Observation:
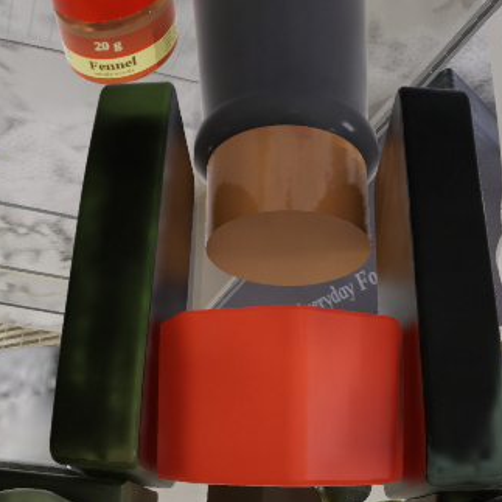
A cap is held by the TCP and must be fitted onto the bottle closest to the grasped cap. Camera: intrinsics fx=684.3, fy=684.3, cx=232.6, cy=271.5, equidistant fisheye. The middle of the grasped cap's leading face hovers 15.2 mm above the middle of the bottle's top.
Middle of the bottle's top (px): (288, 252)
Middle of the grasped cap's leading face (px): (280, 333)
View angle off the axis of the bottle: 63°
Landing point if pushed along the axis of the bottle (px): (280, 195)
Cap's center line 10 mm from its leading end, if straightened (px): (279, 436)
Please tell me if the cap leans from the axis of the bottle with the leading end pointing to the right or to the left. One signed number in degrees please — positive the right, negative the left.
0
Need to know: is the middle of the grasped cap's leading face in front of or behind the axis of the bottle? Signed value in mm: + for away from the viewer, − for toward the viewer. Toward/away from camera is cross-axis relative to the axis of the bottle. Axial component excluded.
-13.1
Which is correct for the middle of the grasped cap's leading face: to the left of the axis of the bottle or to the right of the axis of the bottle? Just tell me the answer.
Left
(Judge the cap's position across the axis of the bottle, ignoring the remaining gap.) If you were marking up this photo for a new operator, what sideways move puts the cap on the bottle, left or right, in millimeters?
Right, 0.8 mm
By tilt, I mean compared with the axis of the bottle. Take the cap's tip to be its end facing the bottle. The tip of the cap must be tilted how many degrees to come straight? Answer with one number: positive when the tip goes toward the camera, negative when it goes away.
-10°
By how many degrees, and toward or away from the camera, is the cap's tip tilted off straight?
10 degrees, toward the camera.
